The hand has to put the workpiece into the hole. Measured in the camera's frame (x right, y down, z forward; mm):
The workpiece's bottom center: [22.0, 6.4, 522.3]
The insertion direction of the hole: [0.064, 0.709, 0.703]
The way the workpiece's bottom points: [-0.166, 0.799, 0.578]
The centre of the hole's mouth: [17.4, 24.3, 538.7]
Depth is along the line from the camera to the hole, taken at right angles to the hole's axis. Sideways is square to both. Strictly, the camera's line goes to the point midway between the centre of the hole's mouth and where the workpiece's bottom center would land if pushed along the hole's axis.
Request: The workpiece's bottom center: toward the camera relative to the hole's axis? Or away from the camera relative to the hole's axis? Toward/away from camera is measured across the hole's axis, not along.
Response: Away

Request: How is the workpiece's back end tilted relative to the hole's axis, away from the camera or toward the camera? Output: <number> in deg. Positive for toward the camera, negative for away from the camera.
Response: -8.8

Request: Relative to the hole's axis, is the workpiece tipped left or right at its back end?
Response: Right

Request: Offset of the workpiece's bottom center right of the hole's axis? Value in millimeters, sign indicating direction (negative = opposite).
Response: 6.2
